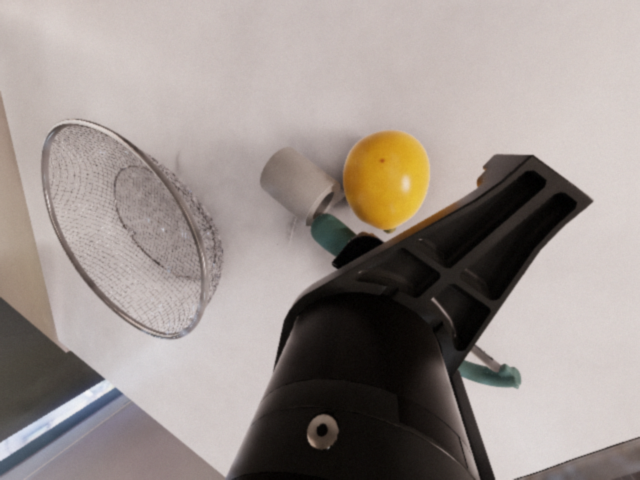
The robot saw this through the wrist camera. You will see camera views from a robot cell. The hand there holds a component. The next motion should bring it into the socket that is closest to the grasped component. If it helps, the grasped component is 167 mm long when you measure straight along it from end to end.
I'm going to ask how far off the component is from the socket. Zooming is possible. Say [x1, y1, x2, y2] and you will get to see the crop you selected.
[270, 190, 370, 290]
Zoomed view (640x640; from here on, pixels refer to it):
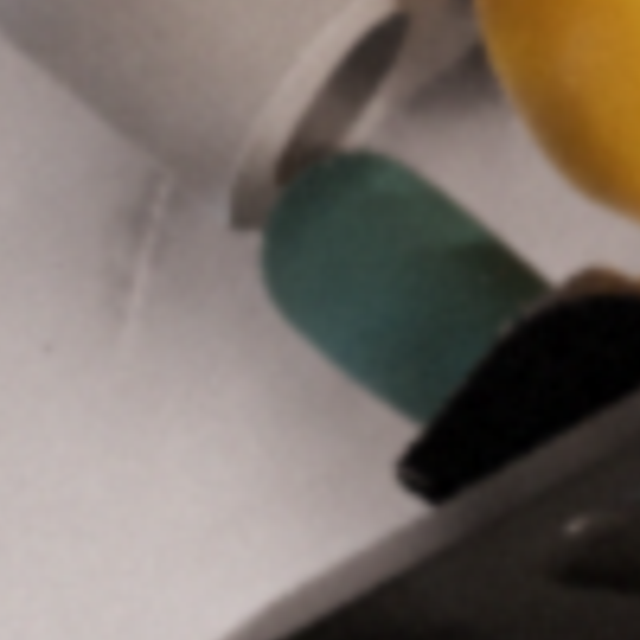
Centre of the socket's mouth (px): [342, 100]
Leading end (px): [287, 194]
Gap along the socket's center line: 1.4 mm
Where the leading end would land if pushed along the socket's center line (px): [278, 187]
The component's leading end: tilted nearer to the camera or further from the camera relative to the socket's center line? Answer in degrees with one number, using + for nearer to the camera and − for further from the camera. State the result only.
-2
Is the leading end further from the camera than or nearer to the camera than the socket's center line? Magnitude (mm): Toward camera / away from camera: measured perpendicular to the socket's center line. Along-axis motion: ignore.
Hard to tell from this view: probably between 3.0 mm nearer and 9.0 mm further. A closer look or another angle would help.
